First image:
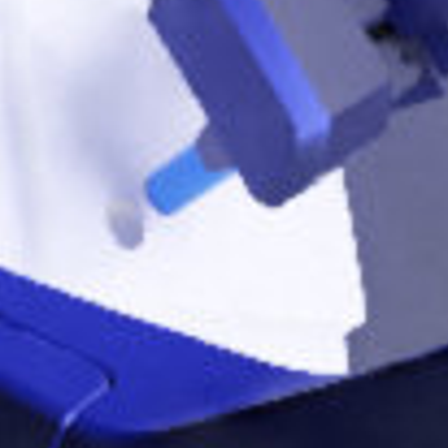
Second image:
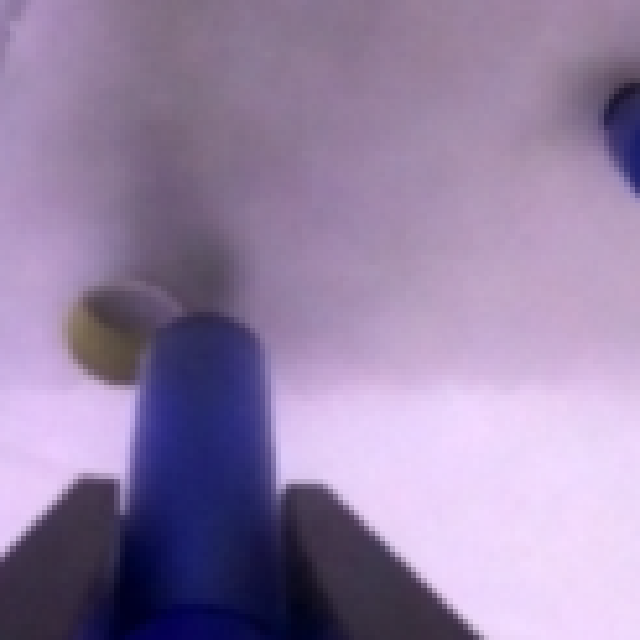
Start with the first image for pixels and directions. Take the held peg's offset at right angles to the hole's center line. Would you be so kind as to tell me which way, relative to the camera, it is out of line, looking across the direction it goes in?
Away from the camera
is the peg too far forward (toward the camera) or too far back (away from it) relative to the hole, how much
too far back, 11 mm
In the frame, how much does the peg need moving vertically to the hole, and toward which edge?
2 mm, toward the bottom edge
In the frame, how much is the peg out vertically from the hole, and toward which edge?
2 mm, toward the top edge
